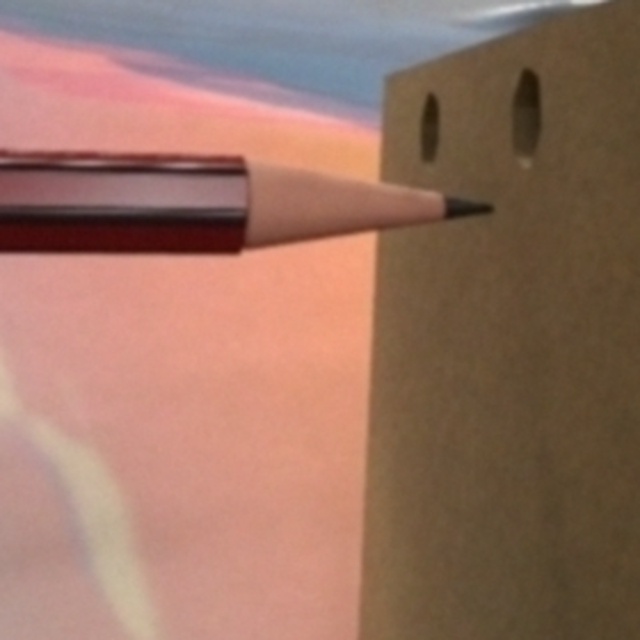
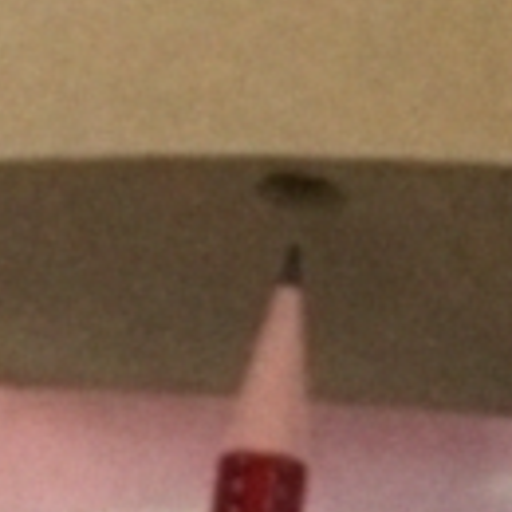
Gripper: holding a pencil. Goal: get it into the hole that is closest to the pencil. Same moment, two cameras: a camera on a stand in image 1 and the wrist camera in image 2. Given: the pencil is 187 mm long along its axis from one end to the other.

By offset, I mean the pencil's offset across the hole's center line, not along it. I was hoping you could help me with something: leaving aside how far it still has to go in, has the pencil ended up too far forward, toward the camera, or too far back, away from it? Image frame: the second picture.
back
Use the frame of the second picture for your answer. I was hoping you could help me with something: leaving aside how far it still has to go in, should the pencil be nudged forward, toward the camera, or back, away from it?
forward
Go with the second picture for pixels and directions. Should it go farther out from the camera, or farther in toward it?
Farther in toward the camera, 7.3 mm.
